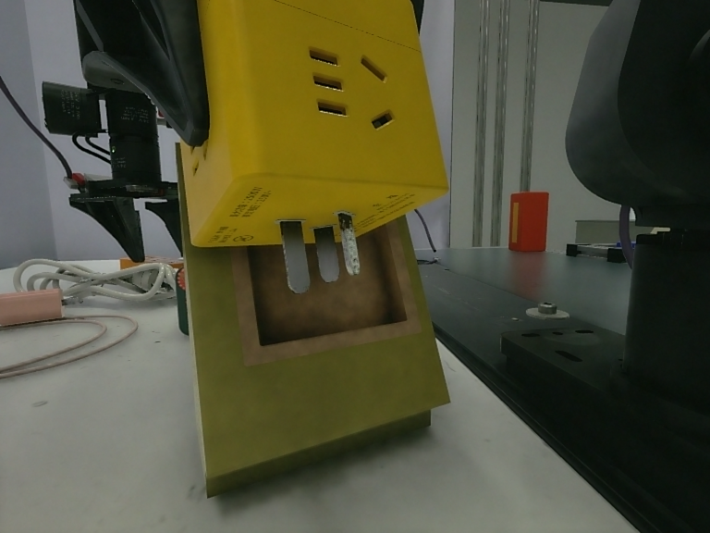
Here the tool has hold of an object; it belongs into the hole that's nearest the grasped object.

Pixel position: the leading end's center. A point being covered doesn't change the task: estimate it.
(267, 169)
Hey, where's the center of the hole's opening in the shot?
(327, 257)
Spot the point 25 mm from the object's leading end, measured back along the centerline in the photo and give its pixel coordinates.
(293, 137)
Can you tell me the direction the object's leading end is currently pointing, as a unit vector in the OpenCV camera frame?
[-0.53, 0.19, 0.82]
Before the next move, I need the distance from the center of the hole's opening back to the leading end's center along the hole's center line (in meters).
0.0109 m
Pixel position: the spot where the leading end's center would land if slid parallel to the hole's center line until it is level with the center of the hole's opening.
(261, 183)
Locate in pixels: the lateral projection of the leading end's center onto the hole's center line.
(336, 249)
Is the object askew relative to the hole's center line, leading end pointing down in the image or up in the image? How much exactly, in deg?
Up, 4°
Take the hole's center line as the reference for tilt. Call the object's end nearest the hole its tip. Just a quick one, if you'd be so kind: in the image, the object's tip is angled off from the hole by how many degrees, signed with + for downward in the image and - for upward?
-4°
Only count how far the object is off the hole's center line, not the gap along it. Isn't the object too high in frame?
Yes
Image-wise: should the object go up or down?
Down
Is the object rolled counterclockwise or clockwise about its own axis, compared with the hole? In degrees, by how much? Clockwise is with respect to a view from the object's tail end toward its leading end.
Counterclockwise, 1°
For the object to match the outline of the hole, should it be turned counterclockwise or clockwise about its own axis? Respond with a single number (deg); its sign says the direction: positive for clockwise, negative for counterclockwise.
1
